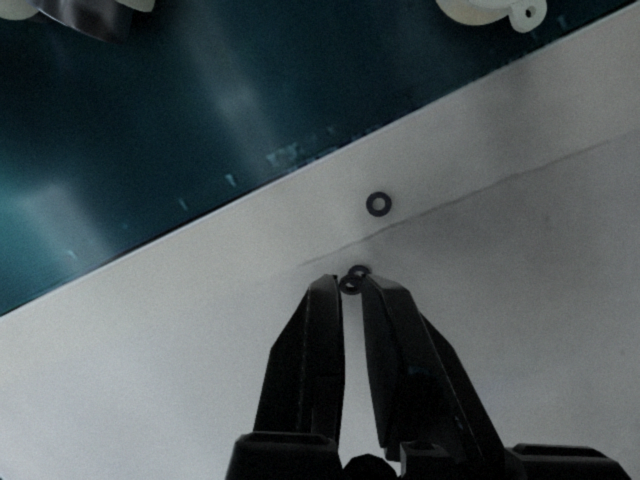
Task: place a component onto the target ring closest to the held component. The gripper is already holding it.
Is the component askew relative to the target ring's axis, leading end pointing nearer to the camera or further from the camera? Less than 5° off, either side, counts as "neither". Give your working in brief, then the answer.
Leading end at (351, 282)
10 mm back along its center line: (353, 304)
If it were straight, that would be at (353, 295)
The difference has a component of 10.9 px further from the camera
At about 2.69 px/mm, that's 10.9 / 2.69 = 4.1 mm
Its back end leans asin(4.1 / 10) = 24° that way, so its leading end points nearer to the camera
So: nearer

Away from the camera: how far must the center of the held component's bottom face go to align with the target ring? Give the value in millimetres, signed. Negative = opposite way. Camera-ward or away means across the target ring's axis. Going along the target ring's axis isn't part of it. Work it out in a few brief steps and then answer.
Leading end at (351, 282), target ring at (359, 277)
Gap along the axis ≈ 11.7 mm
Pushed straight on, it lands at (350, 270)
Its miss has a component of 8.0 px nearer to the camera
Scale that way ≈ 2.29 px/mm
Offset = 8.0 / 2.29 = 3.5 mm
So: 3.5
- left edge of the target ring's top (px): (347, 278)
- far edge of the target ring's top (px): (360, 287)
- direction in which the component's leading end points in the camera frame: [0.04, -0.65, 0.76]
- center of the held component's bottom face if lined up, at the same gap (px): (361, 290)
